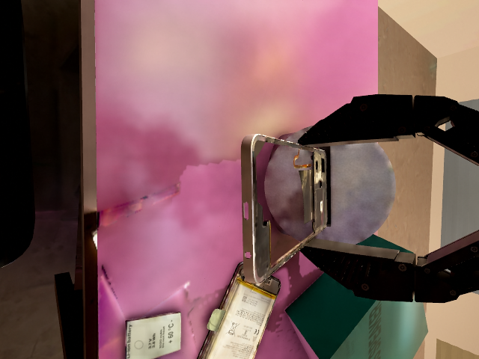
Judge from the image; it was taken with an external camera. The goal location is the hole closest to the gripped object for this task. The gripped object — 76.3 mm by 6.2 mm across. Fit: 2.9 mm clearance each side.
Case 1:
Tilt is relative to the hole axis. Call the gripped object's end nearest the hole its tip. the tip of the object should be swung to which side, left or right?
left
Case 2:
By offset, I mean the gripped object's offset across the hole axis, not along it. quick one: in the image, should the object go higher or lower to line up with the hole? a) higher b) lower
a
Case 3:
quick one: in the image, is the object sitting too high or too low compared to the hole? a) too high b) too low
b
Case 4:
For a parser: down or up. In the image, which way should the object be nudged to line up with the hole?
up
